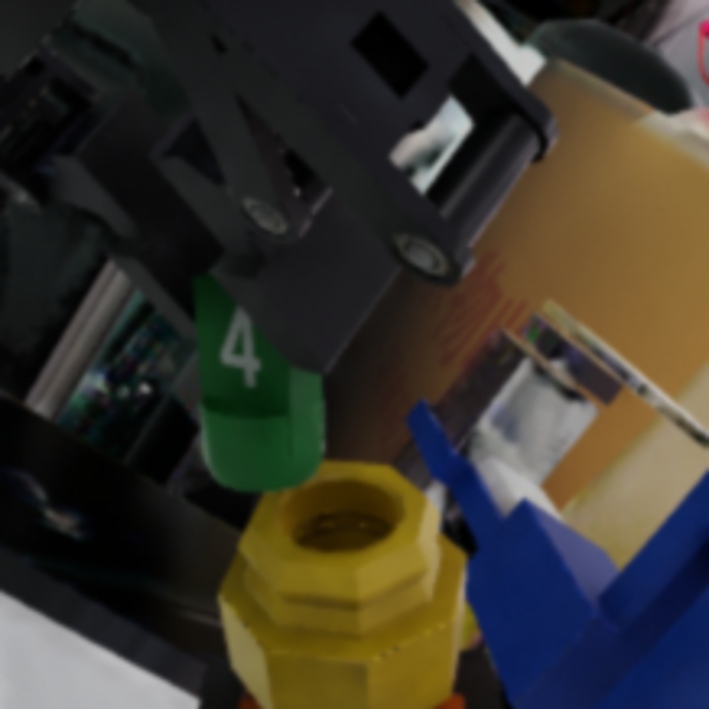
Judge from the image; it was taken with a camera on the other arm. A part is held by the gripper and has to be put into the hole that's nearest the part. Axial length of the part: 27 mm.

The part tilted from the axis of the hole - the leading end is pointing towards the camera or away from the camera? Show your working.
If it were straight, the part would be seen about 55° from end-on
It's seen about 66° from end-on
Its back end leans 66 - 55 = 11° away from the camera, so its leading end points towards the camera
Answer: towards
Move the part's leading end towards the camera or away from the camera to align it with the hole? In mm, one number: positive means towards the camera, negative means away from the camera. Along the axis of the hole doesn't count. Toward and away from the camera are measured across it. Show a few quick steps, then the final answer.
Leading end at [265, 471], hole at [339, 510]
Gap along the axis ≈ 9.4 mm
Pushed straight in, it lands at [272, 524]
Its miss has a component of 7.7 px towards the camera
Scale that way ≈ 4.25 px/mm
Offset = 7.7 / 4.25 = 1.8 mm
Answer: -1.8
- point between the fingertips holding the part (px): [285, 295]
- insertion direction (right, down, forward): [0.08, 0.80, 0.60]
